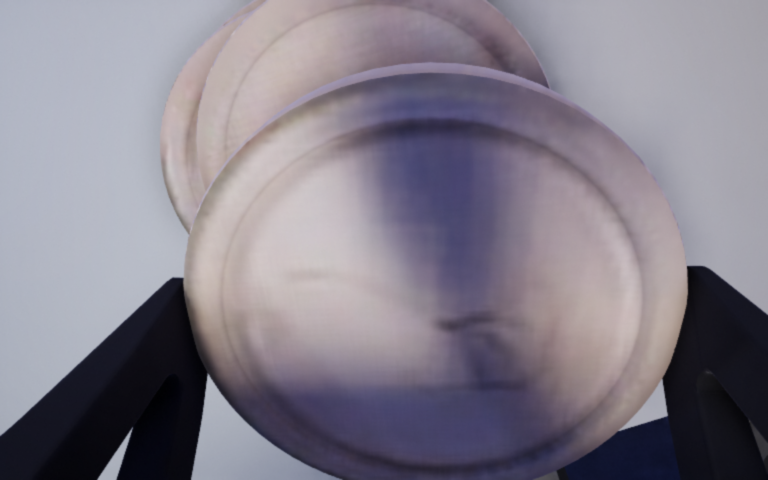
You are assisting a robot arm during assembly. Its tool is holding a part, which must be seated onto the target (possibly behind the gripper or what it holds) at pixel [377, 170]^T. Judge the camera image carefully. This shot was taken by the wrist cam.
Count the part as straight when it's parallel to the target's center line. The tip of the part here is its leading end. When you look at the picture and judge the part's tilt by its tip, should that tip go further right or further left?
The tip should go further left.
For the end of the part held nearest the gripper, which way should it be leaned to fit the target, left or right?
right
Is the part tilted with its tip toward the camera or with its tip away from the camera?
It's tilted 4° with its tip away from the camera.
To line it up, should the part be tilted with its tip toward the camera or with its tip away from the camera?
Tilt it 4° with its tip toward the camera.
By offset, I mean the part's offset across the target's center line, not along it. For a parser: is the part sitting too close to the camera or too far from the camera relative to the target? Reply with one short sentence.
It is too far from the camera.
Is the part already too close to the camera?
No
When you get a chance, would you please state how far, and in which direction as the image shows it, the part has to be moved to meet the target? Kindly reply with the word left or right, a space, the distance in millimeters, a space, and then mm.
left 8.2 mm
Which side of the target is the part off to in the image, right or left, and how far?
Right, 8.2 mm
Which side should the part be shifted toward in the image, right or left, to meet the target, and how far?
Left, 8.2 mm
